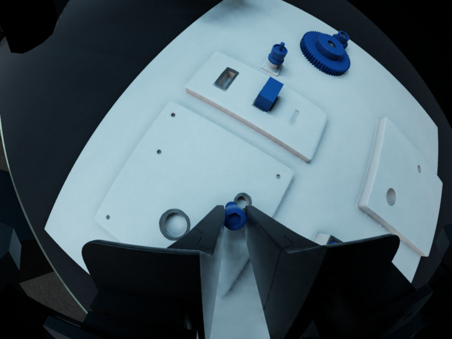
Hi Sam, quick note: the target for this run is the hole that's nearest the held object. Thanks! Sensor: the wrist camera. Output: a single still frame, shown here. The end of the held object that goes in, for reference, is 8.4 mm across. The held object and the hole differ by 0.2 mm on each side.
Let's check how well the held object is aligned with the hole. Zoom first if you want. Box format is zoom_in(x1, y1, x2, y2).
zoom_in(190, 150, 290, 250)
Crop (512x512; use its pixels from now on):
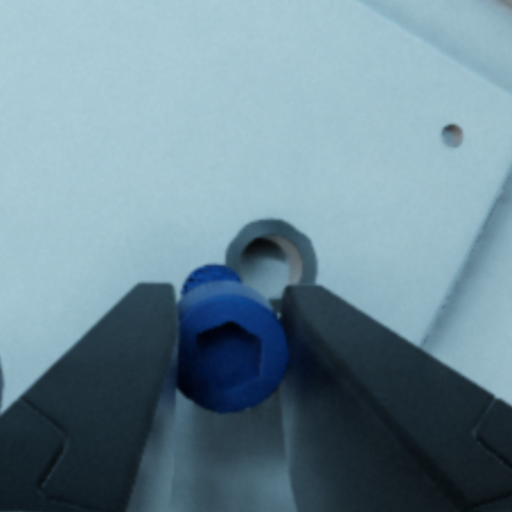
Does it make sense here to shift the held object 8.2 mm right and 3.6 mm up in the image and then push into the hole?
No. Swing the held object's tail end 3.1° right and 12.2° up in the image, pivoting on its leading end. Then make that move, and slide it straight in.
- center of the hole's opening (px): (271, 266)
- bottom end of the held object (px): (212, 294)
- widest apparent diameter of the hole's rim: 66 px
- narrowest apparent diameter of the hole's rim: 64 px
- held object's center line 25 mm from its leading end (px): (227, 343)
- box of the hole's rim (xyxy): [239, 234, 303, 299]
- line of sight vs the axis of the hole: 10.1°
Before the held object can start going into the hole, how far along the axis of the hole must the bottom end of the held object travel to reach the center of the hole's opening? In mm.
Hard to tell from nearly end-on: probably 0 to 10 mm. A side view would settle it.
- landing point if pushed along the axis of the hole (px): (210, 294)
